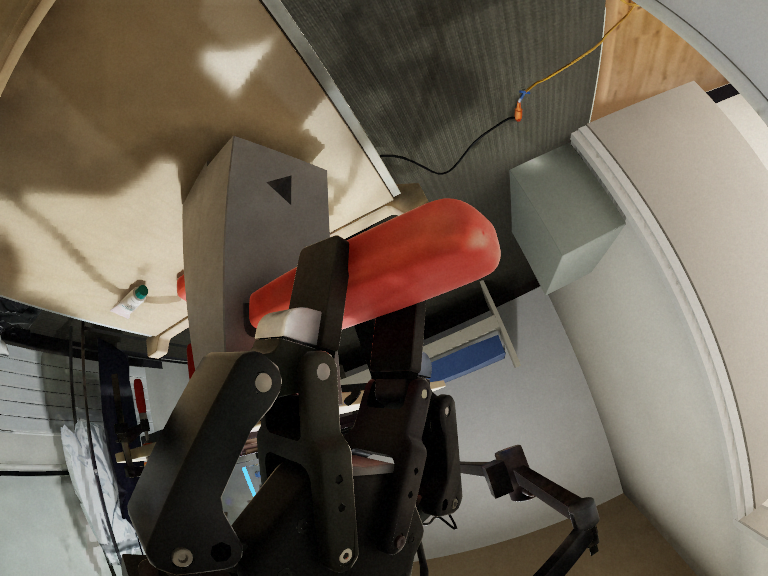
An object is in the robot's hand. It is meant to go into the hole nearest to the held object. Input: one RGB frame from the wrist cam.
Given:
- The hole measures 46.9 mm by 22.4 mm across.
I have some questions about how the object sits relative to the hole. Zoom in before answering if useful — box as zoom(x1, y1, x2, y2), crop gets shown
zoom(120, 60, 490, 430)
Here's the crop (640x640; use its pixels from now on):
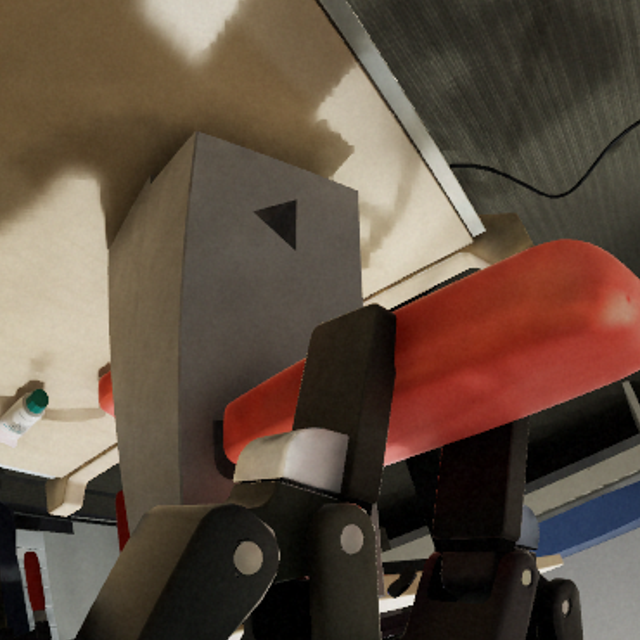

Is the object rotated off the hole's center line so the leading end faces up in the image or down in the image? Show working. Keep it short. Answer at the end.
Leading end at [289, 443]
50 mm back along its center line: [412, 389]
If it were straight, that would be at [413, 415]
The difference has a component of 25.4 px up in the image
At about 4.44 px/mm, that's 25.4 / 4.44 = 5.7 mm
Its back end leans asin(5.7 / 50) = 7° that way, so its leading end points down in the image
So: down

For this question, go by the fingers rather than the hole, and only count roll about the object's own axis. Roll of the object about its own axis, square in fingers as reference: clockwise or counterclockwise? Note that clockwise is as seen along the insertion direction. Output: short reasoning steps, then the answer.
Across its leading end, its midline runs from [289, 411] to [290, 476]
Square in the fingers, that would run from [292, 412] to [286, 475]
So it's rolled about 7° counterclockwise
So: counterclockwise

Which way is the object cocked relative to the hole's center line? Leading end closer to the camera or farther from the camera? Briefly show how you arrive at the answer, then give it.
Leading end at [289, 443]
50 mm back along its center line: [412, 389]
If it were straight, that would be at [413, 415]
The difference has a component of 6.5 px farther from the camera
At about 3.02 px/mm, that's 6.5 / 3.02 = 2.2 mm
Its back end leans asin(2.2 / 50) = 3° that way, so its leading end points closer to the camera
So: closer

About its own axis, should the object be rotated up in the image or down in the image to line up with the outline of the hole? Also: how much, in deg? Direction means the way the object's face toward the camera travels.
8° down

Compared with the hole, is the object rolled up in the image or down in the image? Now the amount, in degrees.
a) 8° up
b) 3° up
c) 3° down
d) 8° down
a
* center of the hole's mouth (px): [285, 443]
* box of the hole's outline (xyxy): [213, 402, 349, 482]
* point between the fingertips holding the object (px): [430, 358]
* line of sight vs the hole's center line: 34°
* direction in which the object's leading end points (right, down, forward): [-0.75, 0.30, 0.58]
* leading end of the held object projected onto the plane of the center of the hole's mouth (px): [285, 444]
